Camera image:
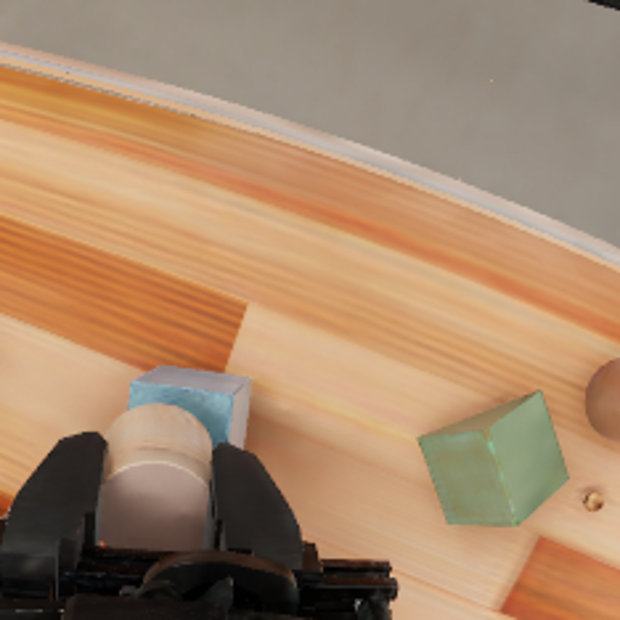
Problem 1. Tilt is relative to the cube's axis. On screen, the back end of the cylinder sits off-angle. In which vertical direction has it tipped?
Down
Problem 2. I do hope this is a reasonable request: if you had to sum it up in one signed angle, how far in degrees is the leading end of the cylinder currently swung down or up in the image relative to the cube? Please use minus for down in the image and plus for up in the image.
+12.3°
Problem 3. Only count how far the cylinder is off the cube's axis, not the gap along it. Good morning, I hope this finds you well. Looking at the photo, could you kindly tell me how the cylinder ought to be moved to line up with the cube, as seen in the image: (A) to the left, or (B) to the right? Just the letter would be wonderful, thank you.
B
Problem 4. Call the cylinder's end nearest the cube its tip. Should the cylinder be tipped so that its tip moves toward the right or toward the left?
Its tip should move toward the right.
